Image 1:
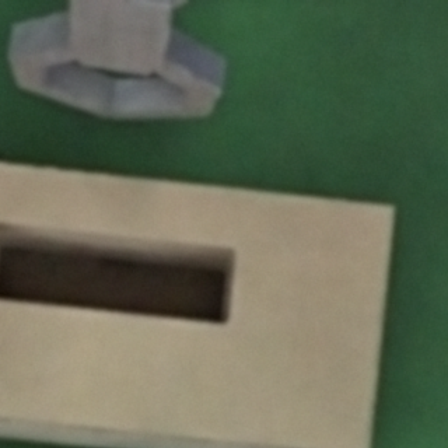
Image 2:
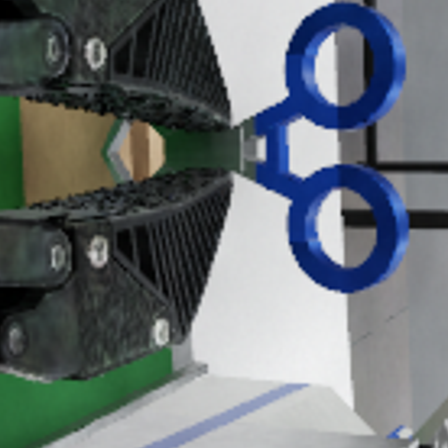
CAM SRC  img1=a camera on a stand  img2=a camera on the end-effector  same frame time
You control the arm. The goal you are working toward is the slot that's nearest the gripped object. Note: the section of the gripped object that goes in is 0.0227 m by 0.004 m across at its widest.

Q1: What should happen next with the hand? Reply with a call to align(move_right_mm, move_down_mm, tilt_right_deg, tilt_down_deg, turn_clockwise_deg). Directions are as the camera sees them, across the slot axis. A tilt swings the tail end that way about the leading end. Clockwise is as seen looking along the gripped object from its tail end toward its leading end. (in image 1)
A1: align(-0.2, 18.8, -1, 6, -3)
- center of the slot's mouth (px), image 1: [111, 273]
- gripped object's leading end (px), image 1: [113, 101]
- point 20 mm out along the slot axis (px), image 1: [112, 250]
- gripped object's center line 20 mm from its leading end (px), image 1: [118, 46]
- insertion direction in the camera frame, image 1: [-0.06, 0.04, 1.00]
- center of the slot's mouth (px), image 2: [139, 141]
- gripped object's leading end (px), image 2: [106, 152]
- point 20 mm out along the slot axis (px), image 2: [202, 140]
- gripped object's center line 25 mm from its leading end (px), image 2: [181, 150]
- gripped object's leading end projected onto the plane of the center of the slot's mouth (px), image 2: [97, 152]
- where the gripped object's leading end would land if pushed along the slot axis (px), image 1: [113, 106]
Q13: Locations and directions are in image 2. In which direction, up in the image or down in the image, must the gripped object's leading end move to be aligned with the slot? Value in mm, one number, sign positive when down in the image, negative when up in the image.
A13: -2.4
